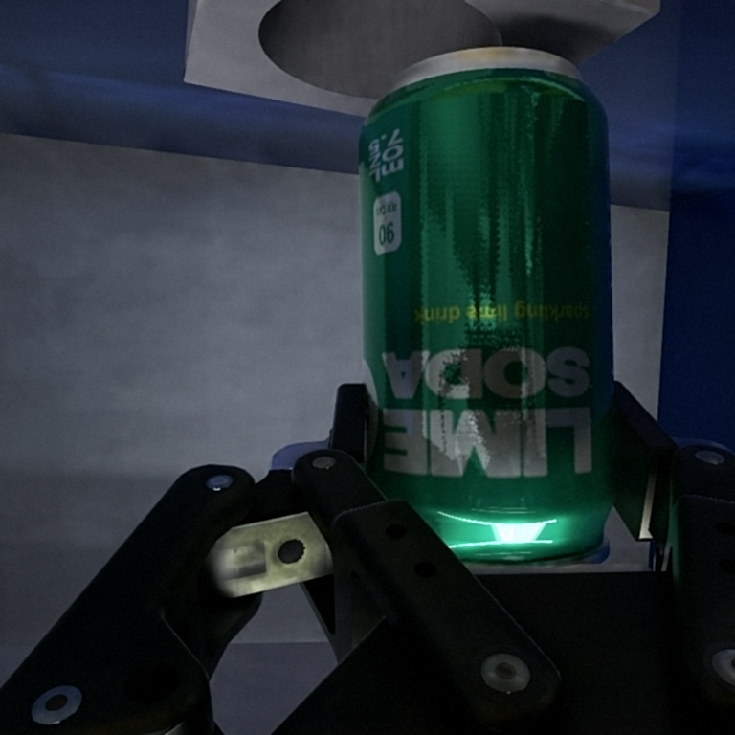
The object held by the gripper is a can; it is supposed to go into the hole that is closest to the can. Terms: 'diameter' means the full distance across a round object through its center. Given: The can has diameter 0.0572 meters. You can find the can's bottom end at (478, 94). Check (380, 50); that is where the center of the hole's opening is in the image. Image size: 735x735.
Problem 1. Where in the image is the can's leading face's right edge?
(580, 89)
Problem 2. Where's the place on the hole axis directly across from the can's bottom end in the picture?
(377, 99)
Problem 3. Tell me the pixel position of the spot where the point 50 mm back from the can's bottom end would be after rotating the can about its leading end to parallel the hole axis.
(465, 305)
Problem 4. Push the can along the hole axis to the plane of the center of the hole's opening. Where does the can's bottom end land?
(481, 43)
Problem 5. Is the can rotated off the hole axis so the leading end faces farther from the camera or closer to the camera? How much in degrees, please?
farther, 0.2°
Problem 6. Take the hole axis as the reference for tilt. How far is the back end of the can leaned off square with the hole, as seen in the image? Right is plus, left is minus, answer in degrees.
4.5°
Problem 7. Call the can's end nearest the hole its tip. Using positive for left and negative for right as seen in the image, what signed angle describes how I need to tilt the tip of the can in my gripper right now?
-4.5°
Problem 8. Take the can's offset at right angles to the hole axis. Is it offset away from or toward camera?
Toward
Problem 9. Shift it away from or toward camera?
Away
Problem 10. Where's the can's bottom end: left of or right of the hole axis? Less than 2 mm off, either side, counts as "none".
right
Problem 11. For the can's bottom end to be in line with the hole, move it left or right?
left
